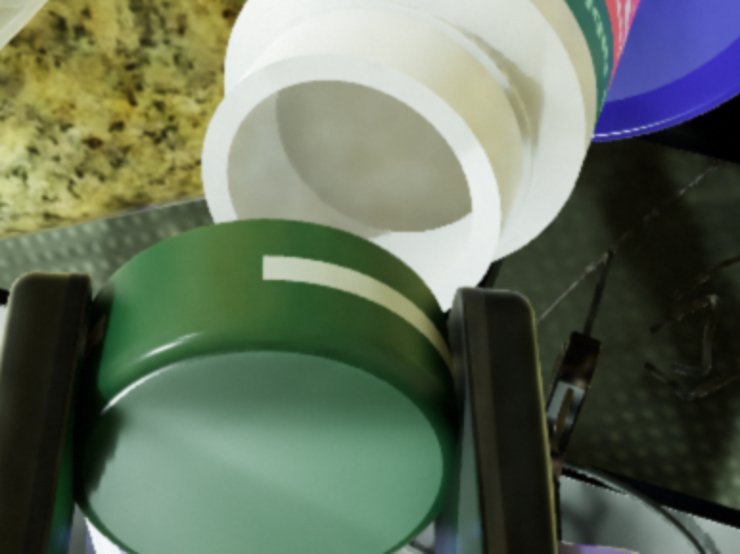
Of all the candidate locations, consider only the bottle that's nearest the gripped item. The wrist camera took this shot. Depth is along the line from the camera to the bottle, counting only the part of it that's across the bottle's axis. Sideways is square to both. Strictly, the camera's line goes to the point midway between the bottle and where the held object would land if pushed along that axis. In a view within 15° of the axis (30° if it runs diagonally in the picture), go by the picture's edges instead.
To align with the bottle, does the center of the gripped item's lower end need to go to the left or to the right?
Left
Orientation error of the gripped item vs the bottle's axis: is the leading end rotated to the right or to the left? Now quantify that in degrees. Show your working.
Leading end at (266, 356)
10 mm back along its center line: (264, 433)
If it were straight, that would be at (229, 417)
The difference has a component of 38.2 px to the right
At about 10.22 px/mm, that's 38.2 / 10.22 = 3.7 mm
Its tail end leans asin(3.7 / 10) = 22° that way, so its leading end points to the left
Final answer: 22° left
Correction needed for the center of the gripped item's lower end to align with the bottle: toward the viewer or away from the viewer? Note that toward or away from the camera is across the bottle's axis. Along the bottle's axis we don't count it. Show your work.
Leading end at (266, 356), bottle at (346, 196)
Gap along the axis ≈ 28.2 mm
Pushed straight on, it lands at (349, 216)
Its miss has a component of 16.1 px away from the viewer
Scale that way ≈ 6.73 px/mm
Offset = 16.1 / 6.73 = 2.4 mm
Final answer: Toward
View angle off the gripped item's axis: 47°
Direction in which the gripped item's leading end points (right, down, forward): [-0.05, -0.57, 0.82]
